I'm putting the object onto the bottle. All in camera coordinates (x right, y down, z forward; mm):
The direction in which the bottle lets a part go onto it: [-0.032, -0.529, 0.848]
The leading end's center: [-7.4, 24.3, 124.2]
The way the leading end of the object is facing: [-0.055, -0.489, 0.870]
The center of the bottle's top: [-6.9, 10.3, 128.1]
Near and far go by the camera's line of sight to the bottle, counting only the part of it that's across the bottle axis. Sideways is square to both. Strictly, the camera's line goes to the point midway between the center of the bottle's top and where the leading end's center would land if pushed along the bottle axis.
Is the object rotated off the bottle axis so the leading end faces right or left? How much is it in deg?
Left, 1°
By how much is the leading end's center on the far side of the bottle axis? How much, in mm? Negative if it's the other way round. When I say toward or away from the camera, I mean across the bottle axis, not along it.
9.8
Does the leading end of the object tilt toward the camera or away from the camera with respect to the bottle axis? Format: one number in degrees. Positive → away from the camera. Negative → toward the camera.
3
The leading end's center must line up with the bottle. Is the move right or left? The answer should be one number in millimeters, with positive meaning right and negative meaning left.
0.4
